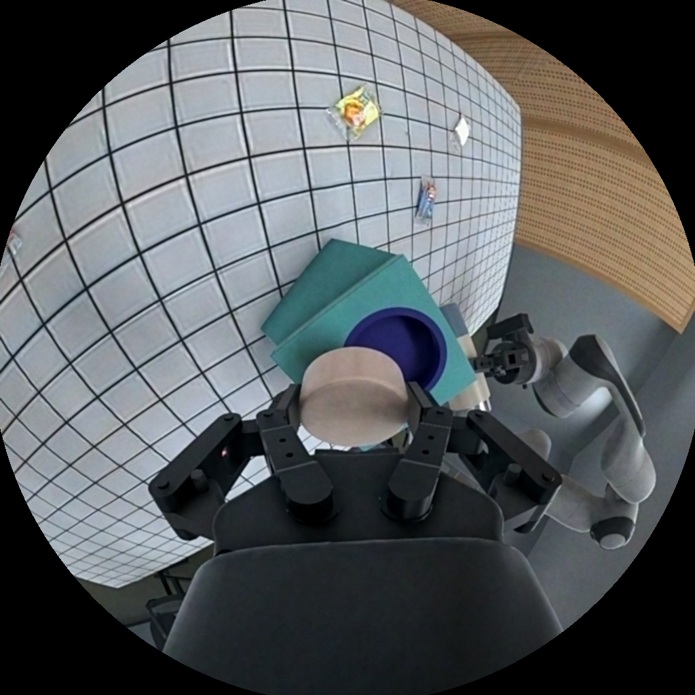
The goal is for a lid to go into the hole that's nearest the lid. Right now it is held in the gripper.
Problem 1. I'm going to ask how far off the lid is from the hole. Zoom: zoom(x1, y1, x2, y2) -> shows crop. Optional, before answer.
zoom(150, 160, 480, 490)
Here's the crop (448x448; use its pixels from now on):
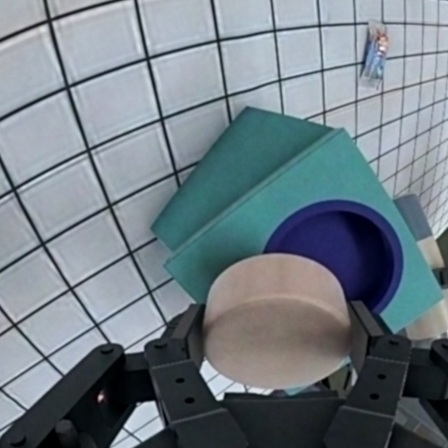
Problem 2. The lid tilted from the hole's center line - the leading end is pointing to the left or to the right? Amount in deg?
Right, 4.5°
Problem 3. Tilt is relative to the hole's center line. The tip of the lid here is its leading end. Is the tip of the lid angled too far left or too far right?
Too far right
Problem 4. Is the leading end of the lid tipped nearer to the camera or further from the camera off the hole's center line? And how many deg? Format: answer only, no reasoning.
Nearer, 15.4°
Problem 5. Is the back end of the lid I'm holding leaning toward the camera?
No.
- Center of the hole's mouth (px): (334, 273)
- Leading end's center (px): (276, 308)
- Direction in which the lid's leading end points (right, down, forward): [-0.01, -0.59, 0.80]
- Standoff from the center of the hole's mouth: 21.0 mm
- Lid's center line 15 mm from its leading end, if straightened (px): (277, 325)
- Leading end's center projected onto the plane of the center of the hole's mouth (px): (274, 288)
